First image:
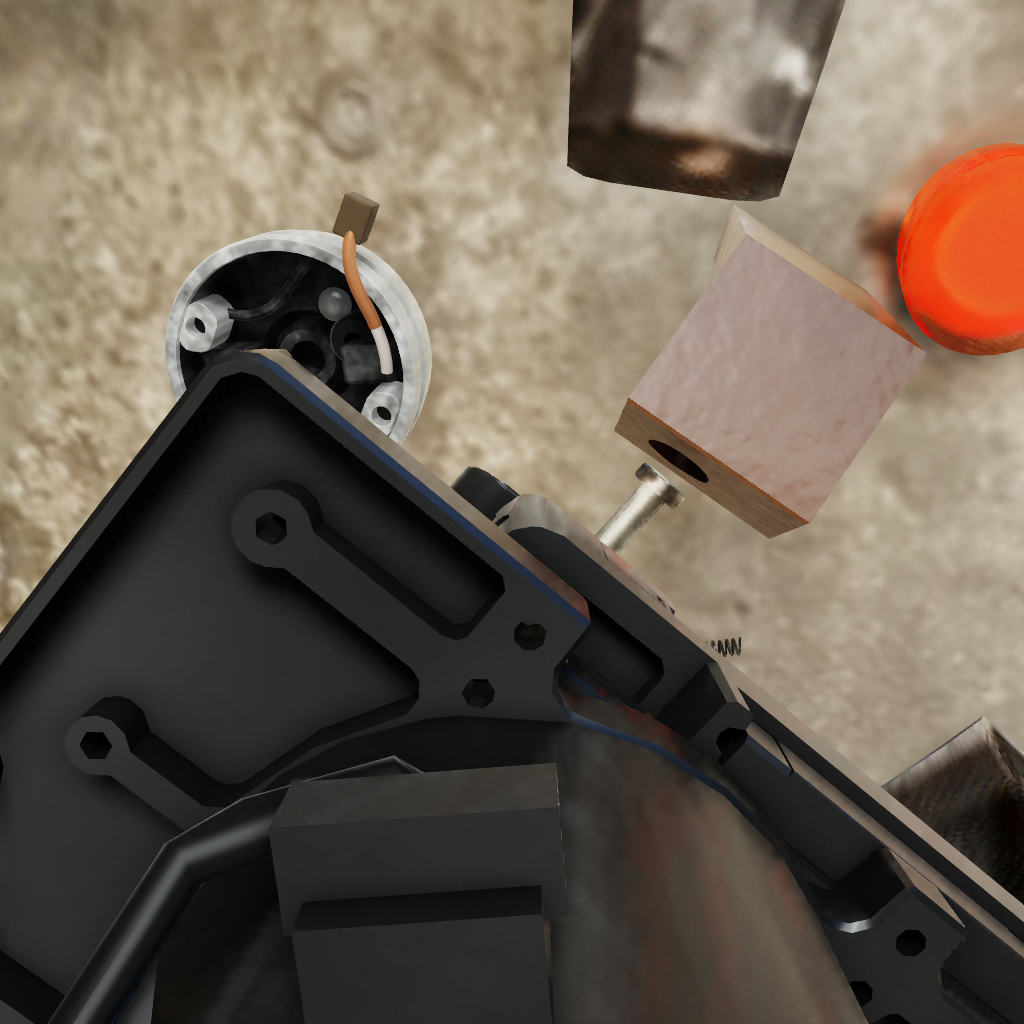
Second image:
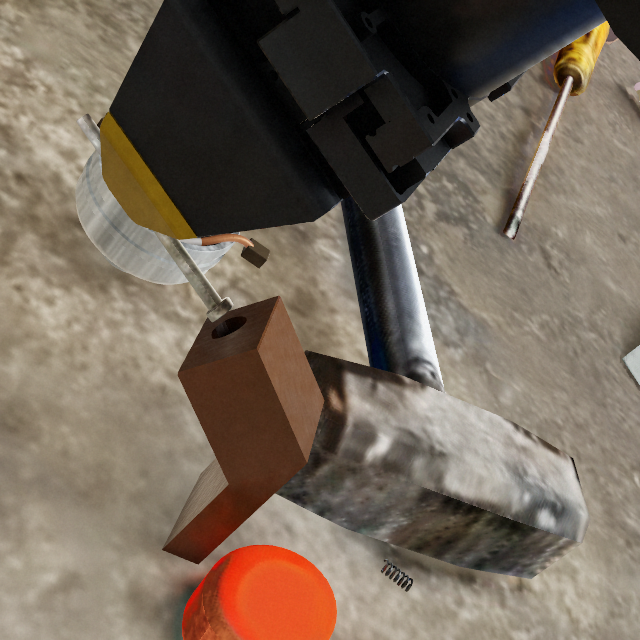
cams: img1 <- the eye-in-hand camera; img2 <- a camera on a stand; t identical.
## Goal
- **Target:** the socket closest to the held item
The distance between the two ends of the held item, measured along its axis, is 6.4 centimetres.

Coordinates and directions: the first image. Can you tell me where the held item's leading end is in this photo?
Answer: (665, 479)
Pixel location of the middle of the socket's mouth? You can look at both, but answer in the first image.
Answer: (679, 460)
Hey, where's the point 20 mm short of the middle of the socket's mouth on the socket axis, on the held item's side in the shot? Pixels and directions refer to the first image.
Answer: (613, 552)
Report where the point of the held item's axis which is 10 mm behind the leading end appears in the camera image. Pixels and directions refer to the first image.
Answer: (627, 521)
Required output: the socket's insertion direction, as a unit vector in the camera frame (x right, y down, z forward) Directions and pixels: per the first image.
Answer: [0.58, -0.81, 0.10]
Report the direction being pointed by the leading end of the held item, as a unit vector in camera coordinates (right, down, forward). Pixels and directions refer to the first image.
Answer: [0.65, -0.74, -0.17]
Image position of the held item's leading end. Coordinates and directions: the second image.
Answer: (223, 313)
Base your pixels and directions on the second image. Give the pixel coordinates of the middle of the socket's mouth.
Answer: (229, 326)
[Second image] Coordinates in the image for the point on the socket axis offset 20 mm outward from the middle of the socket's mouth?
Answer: (200, 261)
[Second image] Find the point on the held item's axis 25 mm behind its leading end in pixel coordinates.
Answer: (169, 238)
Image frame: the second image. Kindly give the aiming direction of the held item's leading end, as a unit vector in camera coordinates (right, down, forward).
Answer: [0.57, 0.81, 0.16]
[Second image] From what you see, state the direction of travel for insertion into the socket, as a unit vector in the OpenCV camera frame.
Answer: [0.36, 0.87, 0.34]
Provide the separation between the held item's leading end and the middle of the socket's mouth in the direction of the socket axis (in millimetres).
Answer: 4.1
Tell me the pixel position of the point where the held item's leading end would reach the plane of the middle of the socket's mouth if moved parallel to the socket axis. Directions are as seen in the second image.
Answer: (229, 326)
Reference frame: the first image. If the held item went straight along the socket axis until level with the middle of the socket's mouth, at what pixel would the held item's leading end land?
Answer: (679, 460)
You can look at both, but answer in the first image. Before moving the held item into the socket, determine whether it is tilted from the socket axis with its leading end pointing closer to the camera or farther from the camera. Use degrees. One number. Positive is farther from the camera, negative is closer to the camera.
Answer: -15
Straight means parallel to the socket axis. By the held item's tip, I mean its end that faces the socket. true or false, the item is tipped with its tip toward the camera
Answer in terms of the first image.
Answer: true
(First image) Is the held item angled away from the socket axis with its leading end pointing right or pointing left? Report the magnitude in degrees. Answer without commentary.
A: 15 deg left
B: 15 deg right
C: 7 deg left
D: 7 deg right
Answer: D
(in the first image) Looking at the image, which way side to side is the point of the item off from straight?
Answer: Right
